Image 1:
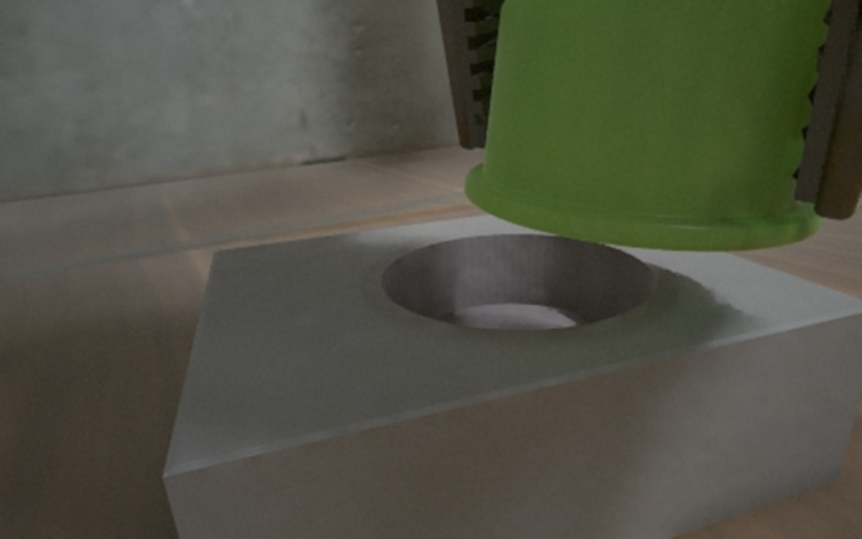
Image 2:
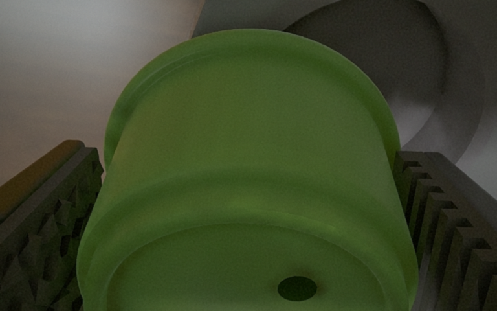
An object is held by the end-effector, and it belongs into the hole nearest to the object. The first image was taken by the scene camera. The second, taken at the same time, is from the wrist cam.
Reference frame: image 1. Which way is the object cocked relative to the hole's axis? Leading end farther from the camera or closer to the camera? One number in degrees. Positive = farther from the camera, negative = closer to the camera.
1
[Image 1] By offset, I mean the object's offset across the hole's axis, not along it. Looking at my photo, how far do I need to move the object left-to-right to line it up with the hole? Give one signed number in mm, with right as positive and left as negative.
-18.6 mm
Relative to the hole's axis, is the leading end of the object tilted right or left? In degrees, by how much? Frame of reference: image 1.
left, 4 degrees
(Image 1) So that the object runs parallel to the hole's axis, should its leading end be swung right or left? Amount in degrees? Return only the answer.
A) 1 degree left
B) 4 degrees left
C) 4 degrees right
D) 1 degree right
C
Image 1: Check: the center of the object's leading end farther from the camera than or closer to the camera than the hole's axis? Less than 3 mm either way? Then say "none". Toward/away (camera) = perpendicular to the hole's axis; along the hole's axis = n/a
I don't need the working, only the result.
closer
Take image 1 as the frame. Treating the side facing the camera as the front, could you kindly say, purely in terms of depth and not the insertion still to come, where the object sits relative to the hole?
In front of it
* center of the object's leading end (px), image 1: (625, 199)
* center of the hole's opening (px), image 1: (513, 270)
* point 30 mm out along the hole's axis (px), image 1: (513, 115)
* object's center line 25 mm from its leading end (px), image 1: (653, 22)
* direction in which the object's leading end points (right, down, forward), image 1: [-0.02, 0.93, 0.36]
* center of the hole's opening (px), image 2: (358, 123)
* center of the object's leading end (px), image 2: (251, 167)
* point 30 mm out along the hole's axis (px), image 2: (407, 217)
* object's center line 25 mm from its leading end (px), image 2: (246, 284)
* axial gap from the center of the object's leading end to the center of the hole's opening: 17.8 mm
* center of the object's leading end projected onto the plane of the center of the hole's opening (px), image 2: (247, 119)
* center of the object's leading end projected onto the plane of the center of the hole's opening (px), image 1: (617, 304)
